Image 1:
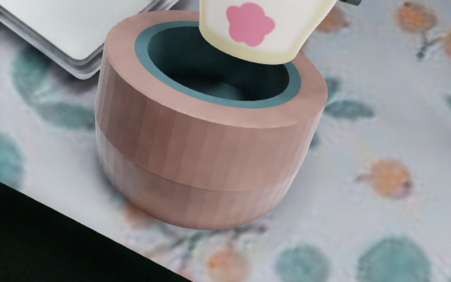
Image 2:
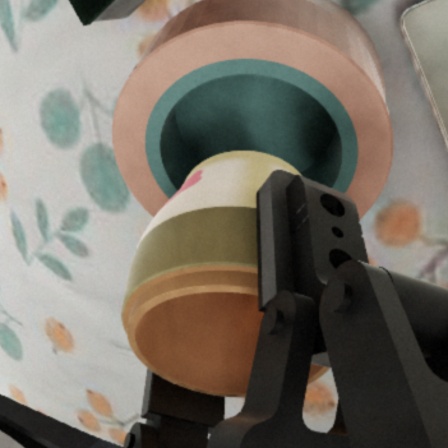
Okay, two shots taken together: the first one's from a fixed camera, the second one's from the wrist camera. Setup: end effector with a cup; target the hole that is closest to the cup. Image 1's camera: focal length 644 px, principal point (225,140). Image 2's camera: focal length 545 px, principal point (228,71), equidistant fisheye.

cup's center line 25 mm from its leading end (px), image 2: (240,258)
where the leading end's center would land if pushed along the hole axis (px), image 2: (248,182)

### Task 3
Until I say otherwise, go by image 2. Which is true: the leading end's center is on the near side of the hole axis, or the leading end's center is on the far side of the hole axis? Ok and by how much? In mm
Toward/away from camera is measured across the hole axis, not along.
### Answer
10 mm to the far side

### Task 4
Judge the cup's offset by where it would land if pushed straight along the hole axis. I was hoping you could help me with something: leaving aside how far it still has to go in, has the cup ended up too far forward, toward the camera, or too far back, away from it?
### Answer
back
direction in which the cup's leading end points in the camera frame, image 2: [0.09, -0.48, 0.88]
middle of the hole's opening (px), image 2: (250,156)
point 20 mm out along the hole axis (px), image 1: (231,15)

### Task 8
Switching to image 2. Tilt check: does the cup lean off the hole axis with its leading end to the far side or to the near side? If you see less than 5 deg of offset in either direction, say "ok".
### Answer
ok
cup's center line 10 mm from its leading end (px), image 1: (254,17)

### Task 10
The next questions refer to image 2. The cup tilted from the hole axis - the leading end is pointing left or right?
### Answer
left

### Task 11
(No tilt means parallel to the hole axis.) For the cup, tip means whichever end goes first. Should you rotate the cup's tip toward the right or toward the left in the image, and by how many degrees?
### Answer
Toward the right, 2.1°
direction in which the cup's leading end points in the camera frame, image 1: [-0.26, 0.82, 0.50]
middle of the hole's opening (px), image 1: (219,60)
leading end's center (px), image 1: (247,40)
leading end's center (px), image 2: (246,199)
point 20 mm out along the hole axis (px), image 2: (244,196)
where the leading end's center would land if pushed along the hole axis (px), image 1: (241,60)

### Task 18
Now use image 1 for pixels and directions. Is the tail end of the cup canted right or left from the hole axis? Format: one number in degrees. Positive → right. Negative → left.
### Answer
0.8
